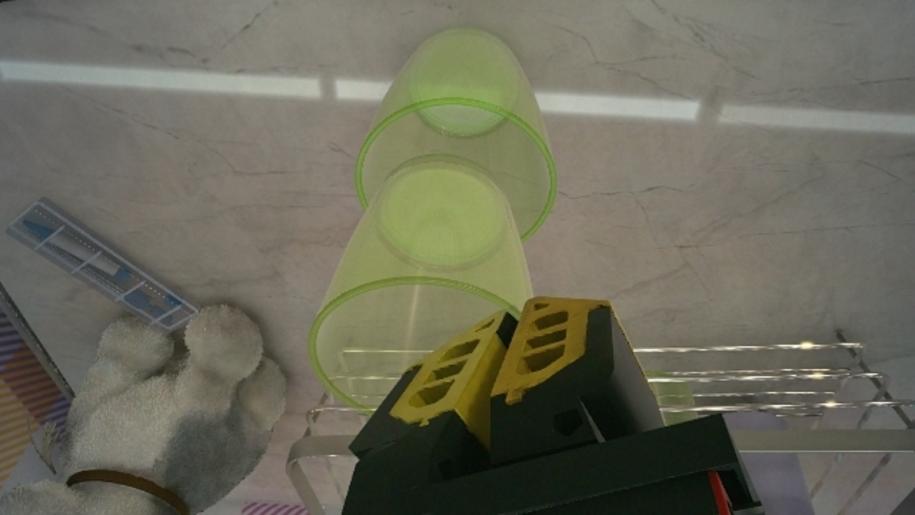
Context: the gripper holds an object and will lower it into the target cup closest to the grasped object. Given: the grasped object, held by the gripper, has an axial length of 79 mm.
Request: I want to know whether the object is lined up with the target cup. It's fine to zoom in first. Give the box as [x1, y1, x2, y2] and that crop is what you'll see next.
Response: [240, 90, 620, 470]
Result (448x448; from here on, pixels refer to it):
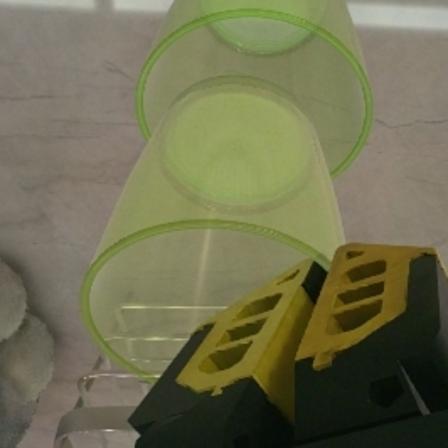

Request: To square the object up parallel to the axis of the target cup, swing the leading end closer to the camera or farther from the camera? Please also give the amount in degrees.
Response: 2° closer

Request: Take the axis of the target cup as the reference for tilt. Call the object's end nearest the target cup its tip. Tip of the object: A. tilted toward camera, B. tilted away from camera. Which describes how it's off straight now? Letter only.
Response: B

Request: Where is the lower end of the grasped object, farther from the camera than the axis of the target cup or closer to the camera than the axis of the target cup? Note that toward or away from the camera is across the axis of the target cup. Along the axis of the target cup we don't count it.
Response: Farther

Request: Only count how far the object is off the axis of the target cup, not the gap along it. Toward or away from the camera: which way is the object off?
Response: Away from the camera

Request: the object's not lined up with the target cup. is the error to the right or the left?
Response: to the left

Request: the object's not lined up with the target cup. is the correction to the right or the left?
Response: to the right

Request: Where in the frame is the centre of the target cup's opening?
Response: x=253, y=117

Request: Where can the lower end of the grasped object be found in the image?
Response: x=238, y=139

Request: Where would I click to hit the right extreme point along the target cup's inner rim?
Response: x=364, y=128

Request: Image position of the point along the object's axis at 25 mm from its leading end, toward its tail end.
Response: x=233, y=187

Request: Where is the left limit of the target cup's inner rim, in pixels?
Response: x=141, y=106

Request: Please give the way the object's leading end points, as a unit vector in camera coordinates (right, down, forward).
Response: [0.05, -0.67, 0.74]

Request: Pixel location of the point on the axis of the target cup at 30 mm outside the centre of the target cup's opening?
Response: x=248, y=174

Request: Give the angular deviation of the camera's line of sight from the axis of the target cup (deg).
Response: 38

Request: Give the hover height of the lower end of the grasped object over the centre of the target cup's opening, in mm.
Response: 8.7

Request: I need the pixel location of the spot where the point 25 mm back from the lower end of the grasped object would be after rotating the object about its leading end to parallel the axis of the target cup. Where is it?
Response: x=233, y=188

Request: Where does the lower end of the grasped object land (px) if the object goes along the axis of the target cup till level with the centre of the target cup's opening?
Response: x=240, y=123
